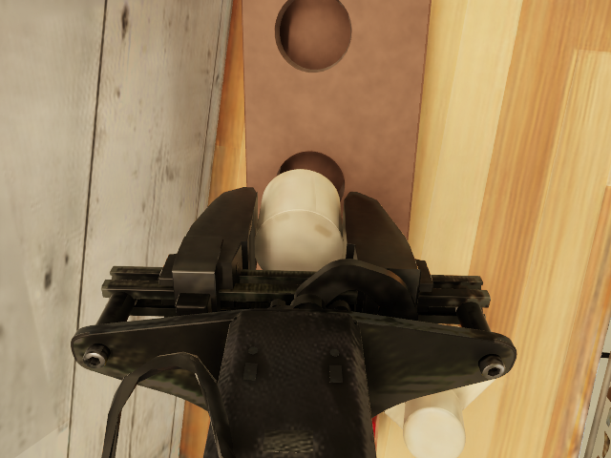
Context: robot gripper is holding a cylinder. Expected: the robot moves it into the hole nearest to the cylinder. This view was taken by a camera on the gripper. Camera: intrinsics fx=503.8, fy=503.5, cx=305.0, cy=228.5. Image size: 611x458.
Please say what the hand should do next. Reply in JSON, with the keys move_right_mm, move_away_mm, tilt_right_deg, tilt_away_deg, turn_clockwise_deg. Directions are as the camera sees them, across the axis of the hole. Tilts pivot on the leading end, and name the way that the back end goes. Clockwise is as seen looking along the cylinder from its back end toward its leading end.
{"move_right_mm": 2.0, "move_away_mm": 1.5, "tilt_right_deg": -4, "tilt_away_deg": -9, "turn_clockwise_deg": 0}
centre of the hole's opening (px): (310, 185)
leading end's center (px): (300, 204)
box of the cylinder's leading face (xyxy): [262, 168, 339, 237]
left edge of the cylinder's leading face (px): (262, 198)
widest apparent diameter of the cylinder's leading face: 78 px
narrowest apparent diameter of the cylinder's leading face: 69 px
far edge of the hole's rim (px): (303, 217)
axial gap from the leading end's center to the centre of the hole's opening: 30.9 mm
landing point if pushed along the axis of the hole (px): (305, 181)
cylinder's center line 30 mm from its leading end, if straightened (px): (294, 235)
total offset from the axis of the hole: 2.5 mm
